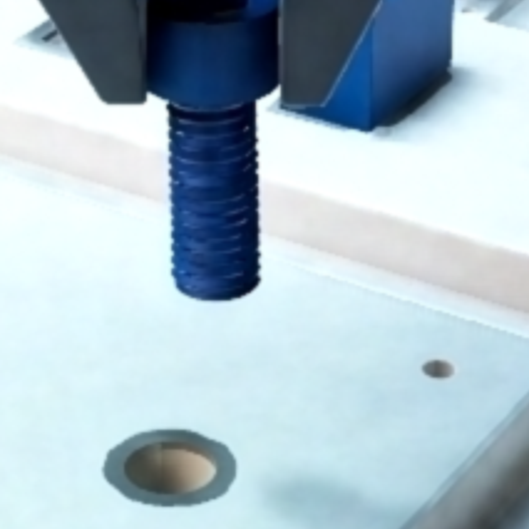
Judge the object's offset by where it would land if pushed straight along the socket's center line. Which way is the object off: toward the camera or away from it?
Away from the camera, 3.0 mm.
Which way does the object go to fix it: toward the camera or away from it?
Toward the camera, 3.0 mm.
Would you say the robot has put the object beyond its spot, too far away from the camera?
Yes
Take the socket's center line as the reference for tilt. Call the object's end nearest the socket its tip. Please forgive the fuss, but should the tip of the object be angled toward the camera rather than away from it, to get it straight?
No
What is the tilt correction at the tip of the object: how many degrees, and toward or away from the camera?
5° away from the camera
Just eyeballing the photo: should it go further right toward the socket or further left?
It should go further left.
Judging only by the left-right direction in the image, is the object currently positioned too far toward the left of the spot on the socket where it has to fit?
No
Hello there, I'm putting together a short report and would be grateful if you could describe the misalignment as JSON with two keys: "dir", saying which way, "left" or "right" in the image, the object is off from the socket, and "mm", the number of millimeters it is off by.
{"dir": "right", "mm": 4.4}
